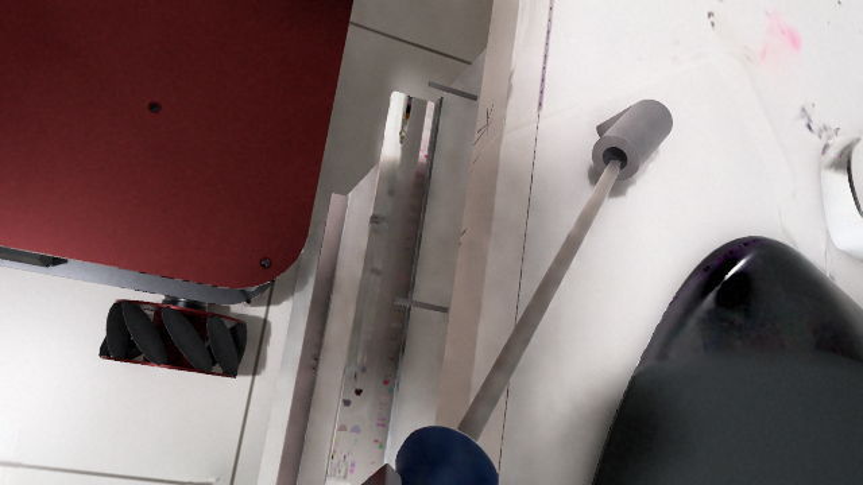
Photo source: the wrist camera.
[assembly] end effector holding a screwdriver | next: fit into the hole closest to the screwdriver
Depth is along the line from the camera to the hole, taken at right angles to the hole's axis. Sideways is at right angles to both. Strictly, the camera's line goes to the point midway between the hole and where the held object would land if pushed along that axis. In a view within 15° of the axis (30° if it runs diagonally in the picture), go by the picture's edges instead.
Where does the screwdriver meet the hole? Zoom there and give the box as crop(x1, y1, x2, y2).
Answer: crop(530, 120, 670, 260)
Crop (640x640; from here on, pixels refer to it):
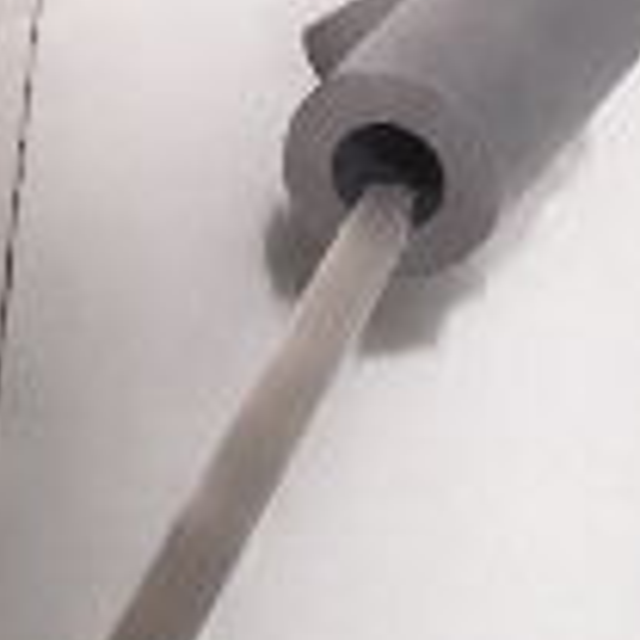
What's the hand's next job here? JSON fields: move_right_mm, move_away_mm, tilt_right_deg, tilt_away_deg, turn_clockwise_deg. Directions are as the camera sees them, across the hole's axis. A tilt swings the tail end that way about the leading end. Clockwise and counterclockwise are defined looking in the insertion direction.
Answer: {"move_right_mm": -1.3, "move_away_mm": 2.0, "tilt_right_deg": -6, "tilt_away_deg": 8, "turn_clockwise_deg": 0}
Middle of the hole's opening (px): [388, 177]
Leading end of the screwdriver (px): [400, 187]
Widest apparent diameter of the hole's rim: 120 px
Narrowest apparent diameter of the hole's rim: 102 px
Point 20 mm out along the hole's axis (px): [284, 290]
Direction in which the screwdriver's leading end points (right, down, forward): [0.43, -0.50, 0.75]
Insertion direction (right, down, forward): [0.57, -0.51, 0.64]
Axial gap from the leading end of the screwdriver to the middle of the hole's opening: 0.0030 m
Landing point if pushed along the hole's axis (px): [414, 171]
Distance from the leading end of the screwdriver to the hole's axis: 0.0024 m
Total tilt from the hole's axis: 10 deg
